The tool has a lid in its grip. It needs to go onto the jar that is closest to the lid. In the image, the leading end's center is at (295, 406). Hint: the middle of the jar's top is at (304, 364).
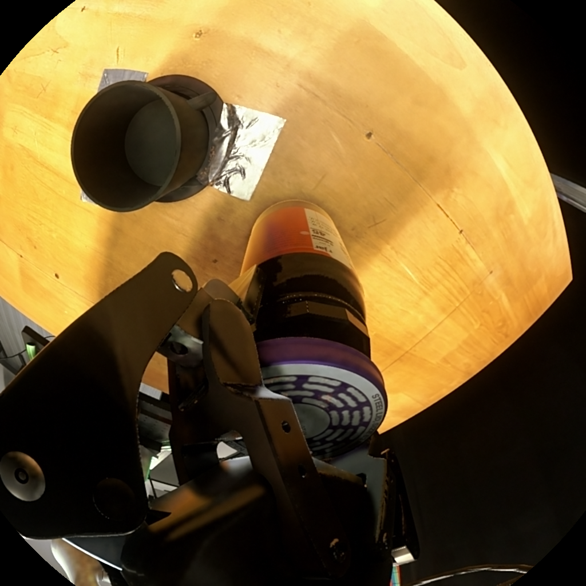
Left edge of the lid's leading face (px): (208, 407)
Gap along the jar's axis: 23 mm
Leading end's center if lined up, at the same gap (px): (308, 410)
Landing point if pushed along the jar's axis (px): (292, 359)

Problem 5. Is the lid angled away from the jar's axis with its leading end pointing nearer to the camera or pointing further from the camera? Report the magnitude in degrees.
10 deg further

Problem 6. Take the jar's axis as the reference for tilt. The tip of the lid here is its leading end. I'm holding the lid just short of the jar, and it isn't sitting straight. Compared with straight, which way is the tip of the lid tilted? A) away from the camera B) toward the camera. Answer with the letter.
A

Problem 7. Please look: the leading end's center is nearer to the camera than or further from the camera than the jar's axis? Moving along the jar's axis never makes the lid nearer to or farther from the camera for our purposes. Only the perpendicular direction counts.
Nearer

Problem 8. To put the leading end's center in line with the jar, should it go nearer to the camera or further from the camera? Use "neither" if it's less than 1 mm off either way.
Further

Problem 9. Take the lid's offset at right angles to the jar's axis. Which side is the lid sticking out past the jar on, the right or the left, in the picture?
left

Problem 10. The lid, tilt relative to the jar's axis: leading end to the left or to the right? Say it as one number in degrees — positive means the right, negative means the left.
1
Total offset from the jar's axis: 6 mm
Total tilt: 10 deg
